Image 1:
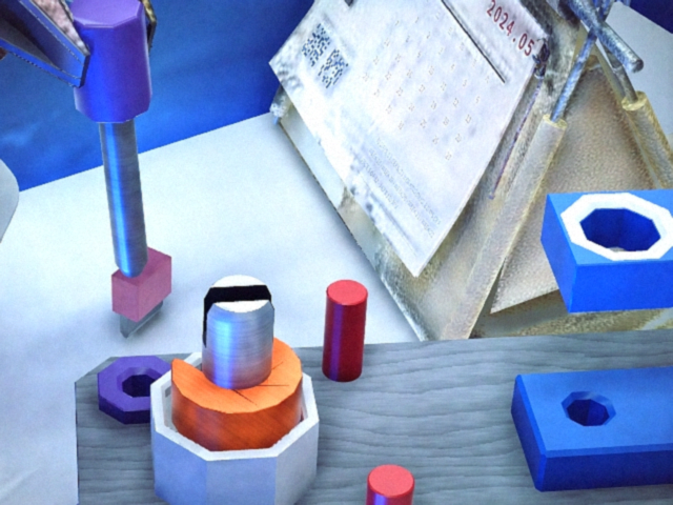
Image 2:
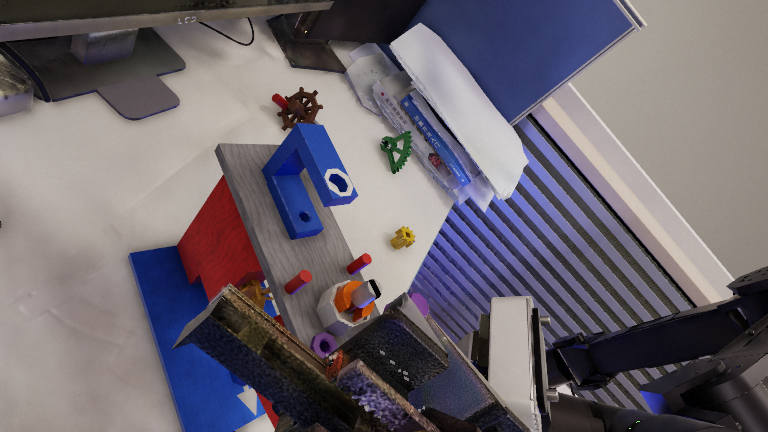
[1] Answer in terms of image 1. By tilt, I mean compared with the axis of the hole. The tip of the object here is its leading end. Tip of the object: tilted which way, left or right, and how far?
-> 4° to the right
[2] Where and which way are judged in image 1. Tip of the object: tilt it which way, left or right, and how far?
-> 4° to the left
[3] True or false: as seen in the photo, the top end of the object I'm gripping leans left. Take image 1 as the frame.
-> True
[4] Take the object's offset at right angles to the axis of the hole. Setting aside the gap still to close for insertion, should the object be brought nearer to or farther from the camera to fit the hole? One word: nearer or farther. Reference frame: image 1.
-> nearer
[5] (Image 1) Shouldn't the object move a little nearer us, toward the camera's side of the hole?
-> Yes
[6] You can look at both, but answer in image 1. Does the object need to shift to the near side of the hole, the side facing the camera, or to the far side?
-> near
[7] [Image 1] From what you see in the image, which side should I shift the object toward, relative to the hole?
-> The right
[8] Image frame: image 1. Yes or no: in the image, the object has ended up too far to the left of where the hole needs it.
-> Yes
